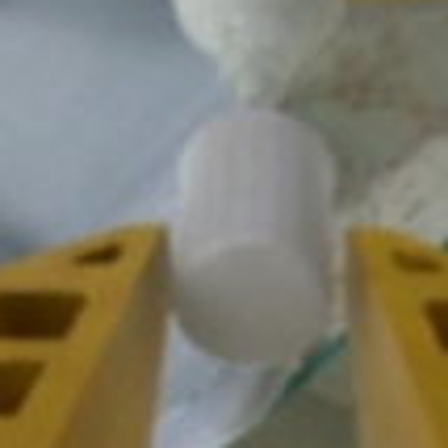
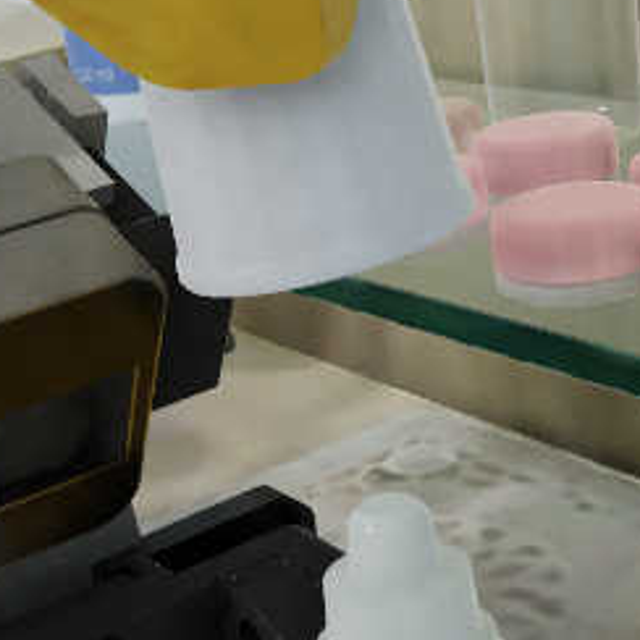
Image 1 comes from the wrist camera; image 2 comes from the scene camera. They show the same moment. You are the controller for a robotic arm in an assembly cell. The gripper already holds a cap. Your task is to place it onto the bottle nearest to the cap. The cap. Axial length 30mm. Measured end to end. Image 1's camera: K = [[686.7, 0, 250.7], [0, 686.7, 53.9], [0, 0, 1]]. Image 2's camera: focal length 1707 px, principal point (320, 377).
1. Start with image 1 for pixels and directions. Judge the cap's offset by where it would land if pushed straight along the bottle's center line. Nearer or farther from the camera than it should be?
nearer
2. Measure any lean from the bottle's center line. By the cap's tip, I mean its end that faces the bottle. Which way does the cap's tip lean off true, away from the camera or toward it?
Away
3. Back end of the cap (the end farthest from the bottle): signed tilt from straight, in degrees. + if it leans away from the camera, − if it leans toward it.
-7°
